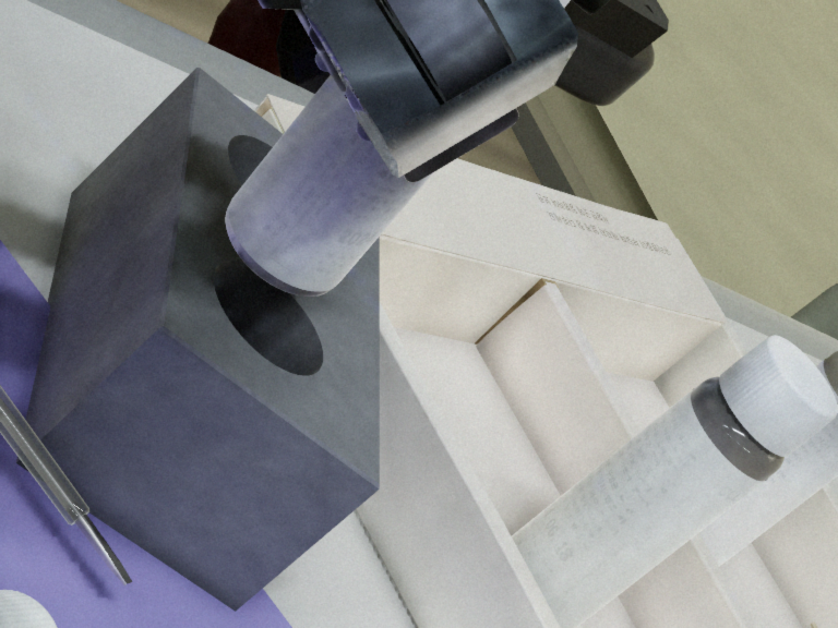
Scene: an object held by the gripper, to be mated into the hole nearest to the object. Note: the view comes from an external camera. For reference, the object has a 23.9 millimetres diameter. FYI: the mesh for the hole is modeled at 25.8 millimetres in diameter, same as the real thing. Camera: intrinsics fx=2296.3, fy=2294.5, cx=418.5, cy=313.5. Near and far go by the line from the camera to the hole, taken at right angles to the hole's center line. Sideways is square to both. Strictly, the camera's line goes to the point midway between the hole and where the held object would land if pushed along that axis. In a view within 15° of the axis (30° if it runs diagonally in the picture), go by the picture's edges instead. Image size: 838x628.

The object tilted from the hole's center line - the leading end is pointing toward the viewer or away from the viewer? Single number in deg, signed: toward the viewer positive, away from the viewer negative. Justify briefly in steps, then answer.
If it were straight, the object would be seen about 65° from end-on
It's seen about 57° from end-on
Its rear end leans 65 - 57 = 8° toward the viewer, so its leading end points away from the viewer
Final answer: -8
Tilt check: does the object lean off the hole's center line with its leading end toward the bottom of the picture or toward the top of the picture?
down
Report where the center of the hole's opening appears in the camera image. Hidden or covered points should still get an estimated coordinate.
[269, 317]
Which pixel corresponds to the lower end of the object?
[278, 249]
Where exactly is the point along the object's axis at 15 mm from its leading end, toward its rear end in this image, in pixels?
[324, 193]
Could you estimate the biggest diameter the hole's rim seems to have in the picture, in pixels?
146
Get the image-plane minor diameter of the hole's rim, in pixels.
64
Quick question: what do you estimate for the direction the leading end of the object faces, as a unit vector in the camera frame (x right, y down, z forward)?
[-0.57, 0.63, 0.53]
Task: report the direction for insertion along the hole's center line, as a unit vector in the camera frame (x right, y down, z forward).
[-0.69, 0.61, 0.39]
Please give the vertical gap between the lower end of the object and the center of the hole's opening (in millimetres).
9.1
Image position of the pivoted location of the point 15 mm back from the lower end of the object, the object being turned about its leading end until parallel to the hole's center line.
[335, 196]
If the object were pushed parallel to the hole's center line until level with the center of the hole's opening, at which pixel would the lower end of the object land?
[244, 281]
